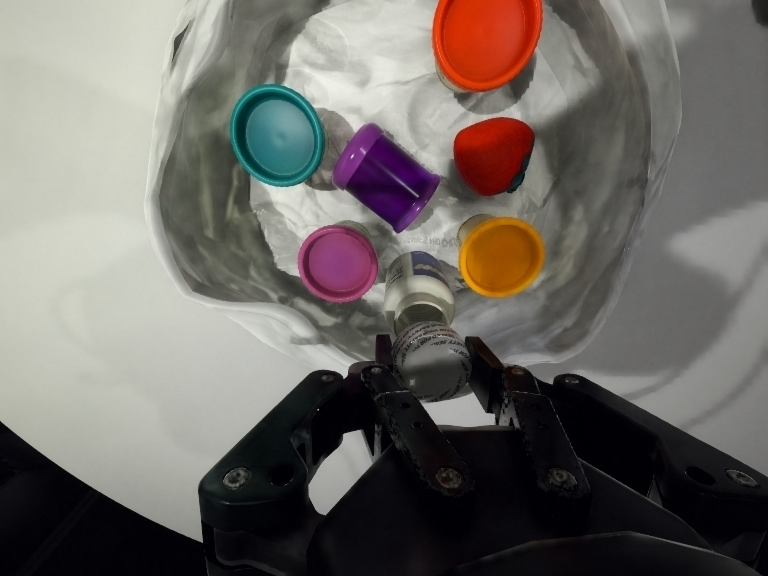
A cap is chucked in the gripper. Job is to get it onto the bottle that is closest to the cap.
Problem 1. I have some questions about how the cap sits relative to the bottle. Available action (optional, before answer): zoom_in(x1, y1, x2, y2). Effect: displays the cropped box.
zoom_in(380, 260, 500, 380)
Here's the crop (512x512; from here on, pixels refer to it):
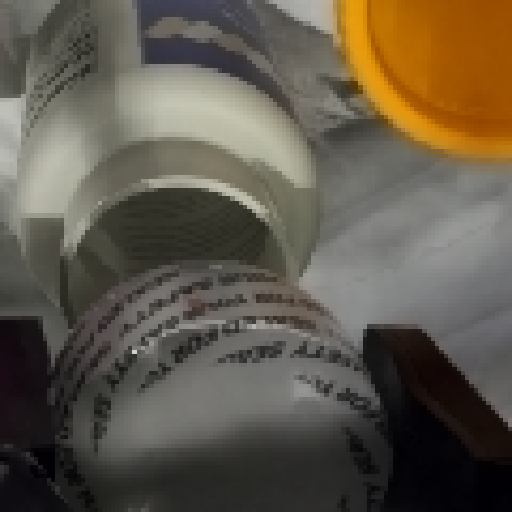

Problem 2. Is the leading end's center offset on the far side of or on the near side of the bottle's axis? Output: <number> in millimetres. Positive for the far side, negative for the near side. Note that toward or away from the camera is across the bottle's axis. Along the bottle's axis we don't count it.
4.8

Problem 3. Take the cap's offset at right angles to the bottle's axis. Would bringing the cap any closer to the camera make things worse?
No

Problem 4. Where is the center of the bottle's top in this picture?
(177, 286)

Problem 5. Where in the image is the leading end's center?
(198, 388)

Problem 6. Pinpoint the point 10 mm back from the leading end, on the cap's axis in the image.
(211, 435)

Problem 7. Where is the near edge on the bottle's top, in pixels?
(162, 178)

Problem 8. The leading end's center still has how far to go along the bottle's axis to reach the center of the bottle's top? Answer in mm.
17.4 mm

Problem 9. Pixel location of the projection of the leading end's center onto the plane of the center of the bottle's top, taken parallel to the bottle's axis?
(187, 316)

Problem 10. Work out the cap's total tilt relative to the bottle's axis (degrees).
4.1°
